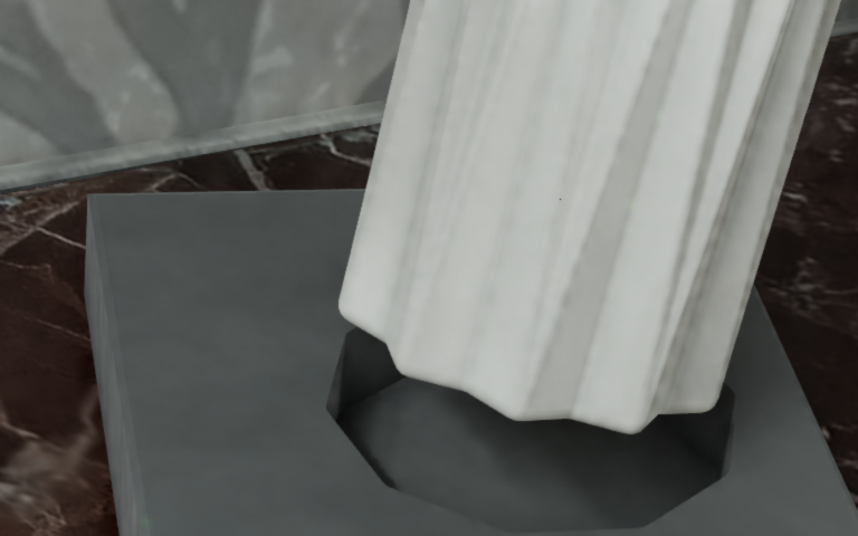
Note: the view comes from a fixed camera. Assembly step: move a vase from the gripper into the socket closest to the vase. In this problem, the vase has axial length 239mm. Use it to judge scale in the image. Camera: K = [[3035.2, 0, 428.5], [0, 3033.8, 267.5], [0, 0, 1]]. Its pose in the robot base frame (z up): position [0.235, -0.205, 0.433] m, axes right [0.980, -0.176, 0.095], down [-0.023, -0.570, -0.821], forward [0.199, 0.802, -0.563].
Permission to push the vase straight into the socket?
Not yet. Tilt the vase's rear end 6.7° left and 12.1° closer to the camera, pivoting on its leading end. Move the vase 2.8 mm right and 4.8 mm farther from the camera. Then push it straight in.
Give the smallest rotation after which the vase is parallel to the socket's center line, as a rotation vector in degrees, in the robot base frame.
[10, -10, 0]
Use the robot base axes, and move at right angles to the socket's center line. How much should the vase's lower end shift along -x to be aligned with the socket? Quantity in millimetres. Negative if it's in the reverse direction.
-4.1
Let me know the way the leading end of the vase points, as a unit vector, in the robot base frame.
[-0.17, -0.17, -0.97]
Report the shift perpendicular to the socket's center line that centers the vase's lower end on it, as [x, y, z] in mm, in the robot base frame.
[4.1, 3.8, 0.0]
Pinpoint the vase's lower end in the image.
(528, 343)
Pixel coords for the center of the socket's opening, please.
(533, 401)
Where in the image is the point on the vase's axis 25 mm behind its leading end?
(557, 234)
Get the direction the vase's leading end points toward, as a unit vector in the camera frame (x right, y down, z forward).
[-0.23, 0.90, 0.38]
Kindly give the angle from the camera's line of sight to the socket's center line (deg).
53.5
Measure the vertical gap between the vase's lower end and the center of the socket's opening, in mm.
18.1
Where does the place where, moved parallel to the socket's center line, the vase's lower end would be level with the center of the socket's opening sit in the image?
(518, 413)
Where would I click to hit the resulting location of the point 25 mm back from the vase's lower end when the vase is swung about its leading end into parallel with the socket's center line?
(542, 243)
